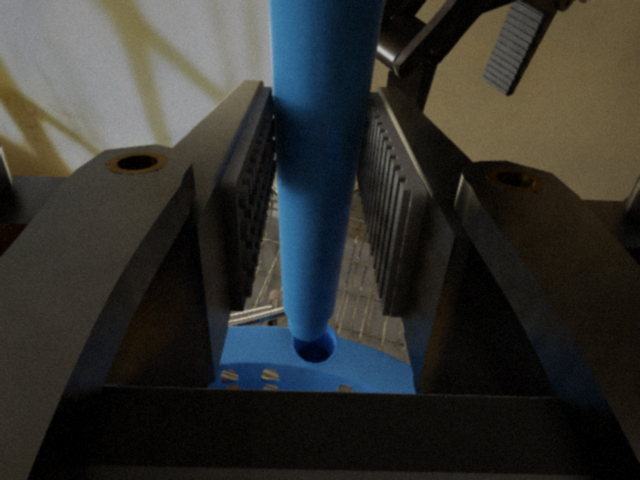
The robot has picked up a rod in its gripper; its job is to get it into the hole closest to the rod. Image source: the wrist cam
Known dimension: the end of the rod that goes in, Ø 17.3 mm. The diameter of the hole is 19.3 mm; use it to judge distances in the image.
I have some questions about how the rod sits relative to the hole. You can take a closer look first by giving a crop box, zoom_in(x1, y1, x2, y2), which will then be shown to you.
zoom_in(230, 220, 370, 360)
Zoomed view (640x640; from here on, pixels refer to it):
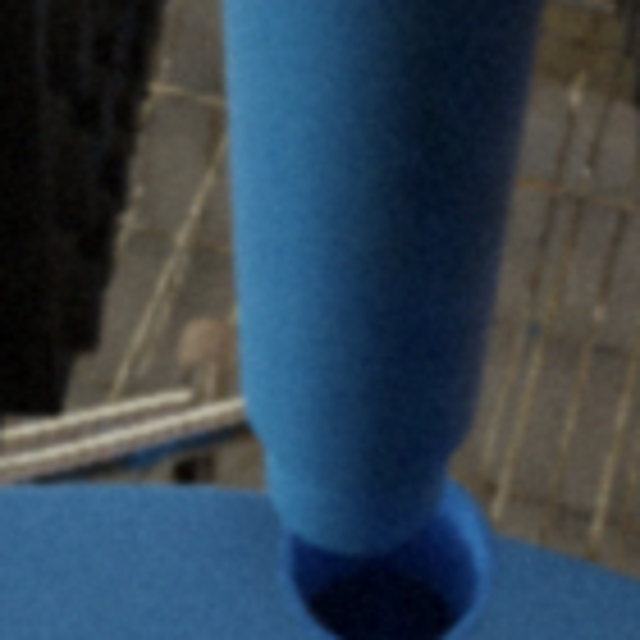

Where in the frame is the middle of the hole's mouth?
(388, 559)

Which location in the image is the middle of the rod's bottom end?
(356, 474)

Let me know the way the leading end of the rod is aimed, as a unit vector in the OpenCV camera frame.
[-0.05, 0.60, 0.80]

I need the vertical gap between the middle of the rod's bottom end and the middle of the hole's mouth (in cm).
1.62

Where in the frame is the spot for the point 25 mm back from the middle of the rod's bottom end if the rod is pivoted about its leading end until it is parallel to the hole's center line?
(365, 349)

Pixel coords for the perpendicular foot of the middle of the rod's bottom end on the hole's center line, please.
(396, 492)

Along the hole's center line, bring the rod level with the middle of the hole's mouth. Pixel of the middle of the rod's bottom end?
(351, 541)

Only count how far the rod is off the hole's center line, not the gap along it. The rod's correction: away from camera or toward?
Toward the camera.

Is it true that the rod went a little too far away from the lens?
Yes
